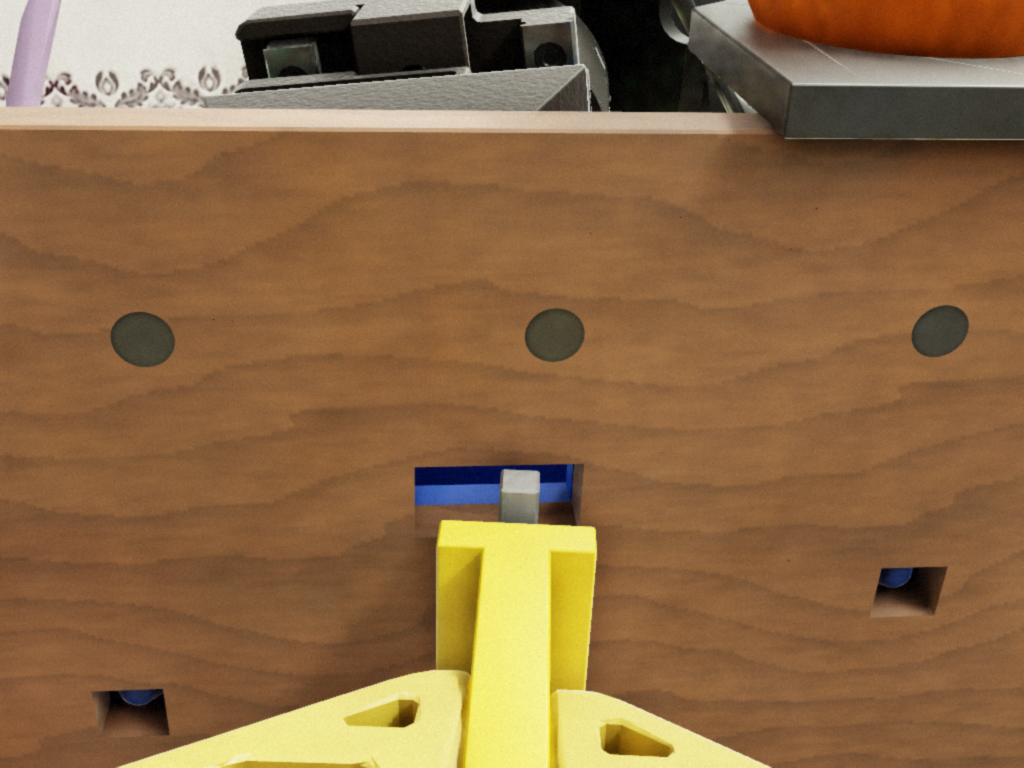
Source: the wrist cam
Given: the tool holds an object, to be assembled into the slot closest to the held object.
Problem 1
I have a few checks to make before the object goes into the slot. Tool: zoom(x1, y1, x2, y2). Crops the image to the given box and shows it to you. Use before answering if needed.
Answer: zoom(250, 288, 730, 768)
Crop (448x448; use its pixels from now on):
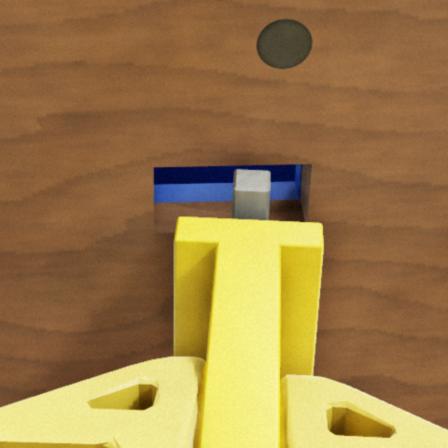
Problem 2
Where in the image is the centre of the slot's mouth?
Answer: (232, 198)
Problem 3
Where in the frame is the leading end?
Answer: (250, 227)
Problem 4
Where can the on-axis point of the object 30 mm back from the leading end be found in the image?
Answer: (240, 427)
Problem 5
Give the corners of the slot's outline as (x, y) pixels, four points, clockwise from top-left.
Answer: (154, 168), (311, 164), (306, 227), (154, 231)
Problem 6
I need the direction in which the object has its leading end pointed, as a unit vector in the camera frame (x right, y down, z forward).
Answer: [0.03, -0.49, 0.87]
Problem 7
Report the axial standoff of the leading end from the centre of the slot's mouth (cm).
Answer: 0.36 cm
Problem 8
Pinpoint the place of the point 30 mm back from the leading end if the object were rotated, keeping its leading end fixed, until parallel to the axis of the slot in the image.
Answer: (282, 429)
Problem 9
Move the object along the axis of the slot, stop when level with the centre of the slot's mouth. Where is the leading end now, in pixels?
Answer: (247, 209)
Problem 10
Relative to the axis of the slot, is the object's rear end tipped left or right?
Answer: left
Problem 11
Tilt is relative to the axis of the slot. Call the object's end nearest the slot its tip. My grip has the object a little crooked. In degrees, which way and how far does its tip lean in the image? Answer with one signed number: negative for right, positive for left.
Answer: -7°
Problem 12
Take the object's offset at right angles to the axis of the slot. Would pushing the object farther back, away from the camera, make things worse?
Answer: Yes
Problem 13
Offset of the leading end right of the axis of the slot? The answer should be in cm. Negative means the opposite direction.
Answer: 0.15
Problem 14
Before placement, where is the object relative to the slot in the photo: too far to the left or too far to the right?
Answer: It's too far to the right.
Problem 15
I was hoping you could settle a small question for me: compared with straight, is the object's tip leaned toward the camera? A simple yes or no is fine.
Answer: No
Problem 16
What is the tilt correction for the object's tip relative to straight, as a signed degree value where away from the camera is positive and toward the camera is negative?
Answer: -2°
